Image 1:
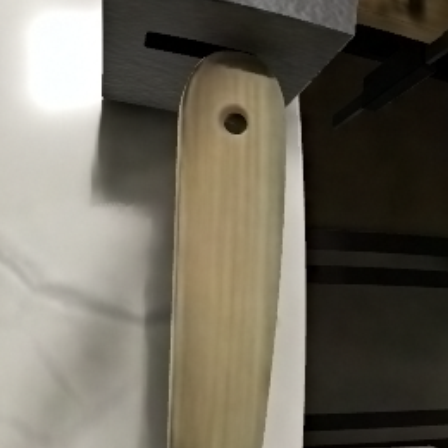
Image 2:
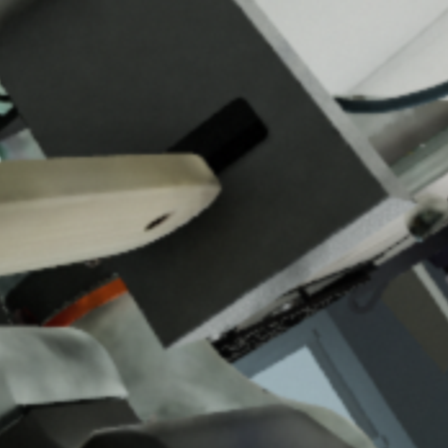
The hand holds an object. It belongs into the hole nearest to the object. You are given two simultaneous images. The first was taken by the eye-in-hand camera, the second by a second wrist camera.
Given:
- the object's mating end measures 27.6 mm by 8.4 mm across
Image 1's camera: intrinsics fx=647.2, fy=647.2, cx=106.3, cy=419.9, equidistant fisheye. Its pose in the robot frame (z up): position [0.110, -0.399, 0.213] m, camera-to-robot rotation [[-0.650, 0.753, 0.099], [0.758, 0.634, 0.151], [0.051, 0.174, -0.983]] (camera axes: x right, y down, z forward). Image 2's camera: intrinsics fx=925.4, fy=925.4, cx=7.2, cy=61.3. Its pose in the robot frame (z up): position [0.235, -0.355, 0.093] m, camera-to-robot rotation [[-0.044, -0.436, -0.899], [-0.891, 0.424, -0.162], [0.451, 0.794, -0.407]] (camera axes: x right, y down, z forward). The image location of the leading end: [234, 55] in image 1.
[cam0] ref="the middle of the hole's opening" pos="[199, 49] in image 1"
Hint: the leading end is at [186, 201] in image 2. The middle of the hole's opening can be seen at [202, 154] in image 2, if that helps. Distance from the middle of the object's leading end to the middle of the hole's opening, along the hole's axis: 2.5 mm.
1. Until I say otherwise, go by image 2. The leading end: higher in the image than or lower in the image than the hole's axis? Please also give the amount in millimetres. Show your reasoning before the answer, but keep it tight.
Leading end at [186, 201], hole at [202, 154]
Gap along the axis ≈ 2.5 mm
Pushed straight in, it lands at [190, 201]
Its miss has a component of 48.8 px down in the image
Scale that way ≈ 4.39 px/mm
Offset = 48.8 / 4.39 = 11.1 mm
=> 11.1 mm lower

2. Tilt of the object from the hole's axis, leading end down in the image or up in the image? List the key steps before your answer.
Leading end at [186, 201]
50 mm back along its center line: [75, 210]
If it were straight, that would be at [96, 192]
The difference has a component of 21.7 px down in the image
At about 5.57 px/mm, that's 21.7 / 5.57 = 3.9 mm
Its tail end leans asin(3.9 / 50) = 4° that way, so its leading end points up in the image
=> Up

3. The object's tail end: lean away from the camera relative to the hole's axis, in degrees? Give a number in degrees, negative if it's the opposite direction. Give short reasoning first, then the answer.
Leading end at [186, 201]
50 mm back along its center line: [75, 210]
If it were straight, that would be at [96, 192]
The difference has a component of 18.4 px farther from the camera
At about 5.06 px/mm, that's 18.4 / 5.06 = 3.6 mm
Its tail end leans asin(3.6 / 50) = 4° that way, so its leading end points closer to the camera
=> 4
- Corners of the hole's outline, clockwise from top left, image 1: [145, 30], [259, 54], [250, 69], [143, 47]
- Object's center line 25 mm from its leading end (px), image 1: [231, 142]
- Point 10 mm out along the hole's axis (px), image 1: [194, 81]
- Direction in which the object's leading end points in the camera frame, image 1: [0.07, -0.98, -0.16]
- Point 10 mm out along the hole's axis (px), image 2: [188, 150]
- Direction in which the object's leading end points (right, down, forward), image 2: [0.56, 0.09, 0.82]
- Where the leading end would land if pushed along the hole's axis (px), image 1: [235, 47]
